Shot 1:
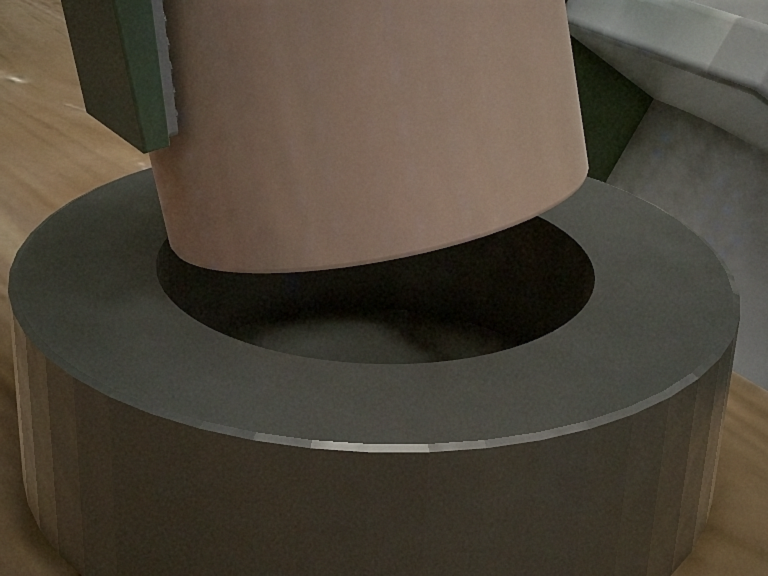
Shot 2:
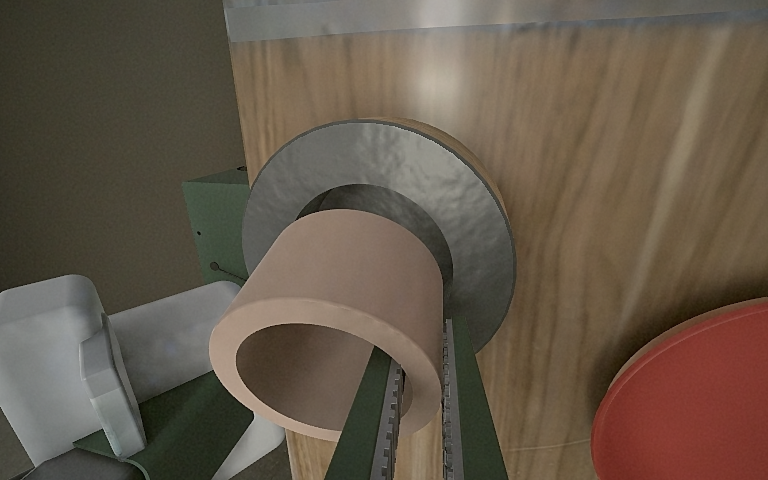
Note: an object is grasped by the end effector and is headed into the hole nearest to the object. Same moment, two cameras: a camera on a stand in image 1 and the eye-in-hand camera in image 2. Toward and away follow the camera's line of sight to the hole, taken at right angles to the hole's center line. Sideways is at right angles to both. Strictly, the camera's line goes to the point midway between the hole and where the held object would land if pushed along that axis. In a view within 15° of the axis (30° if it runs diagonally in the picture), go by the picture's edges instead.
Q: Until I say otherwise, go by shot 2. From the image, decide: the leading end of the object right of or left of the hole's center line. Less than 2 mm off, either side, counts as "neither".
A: neither
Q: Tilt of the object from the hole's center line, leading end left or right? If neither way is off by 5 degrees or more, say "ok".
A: left
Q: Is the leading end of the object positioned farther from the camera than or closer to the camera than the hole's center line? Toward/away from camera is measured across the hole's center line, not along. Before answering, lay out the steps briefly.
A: Shot 2: leading end at (354, 284), hole at (365, 269)
Shot 1: leading end at (378, 202), hole at (376, 260)
Let g be the gap along the axis, d the offset away from shot 2's camera, and s the offset to the right in shot 2
s ≈ -0.2 mm
In shot 2 it looks 8.5 mm out along the axis: 0.52 g + 0.85 d = 8.5
In shot 1 it looks 10.9 mm out along the axis: 0.91 g + 0.41 d - 0.02 s = 10.9
Solving: g = 10.3 mm, d = 3.7 mm
Answer: farther
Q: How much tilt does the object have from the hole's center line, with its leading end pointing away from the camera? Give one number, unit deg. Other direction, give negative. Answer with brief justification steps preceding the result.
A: If it were straight, the object would be seen about 35° from end-on
It's seen about 44° from end-on
Its rear end leans 44 - 35 = 9° farther from the camera, so its leading end points closer to the camera
Answer: -9
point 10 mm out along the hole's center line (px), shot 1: (377, 211)
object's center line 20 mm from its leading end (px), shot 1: (358, 98)
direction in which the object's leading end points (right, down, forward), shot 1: [0.18, 0.94, 0.30]
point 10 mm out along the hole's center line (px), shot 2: (359, 278)
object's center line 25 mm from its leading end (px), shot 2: (341, 327)
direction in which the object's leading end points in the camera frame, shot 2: [0.14, -0.57, 0.81]
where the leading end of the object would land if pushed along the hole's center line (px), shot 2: (361, 274)
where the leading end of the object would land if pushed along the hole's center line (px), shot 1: (376, 252)
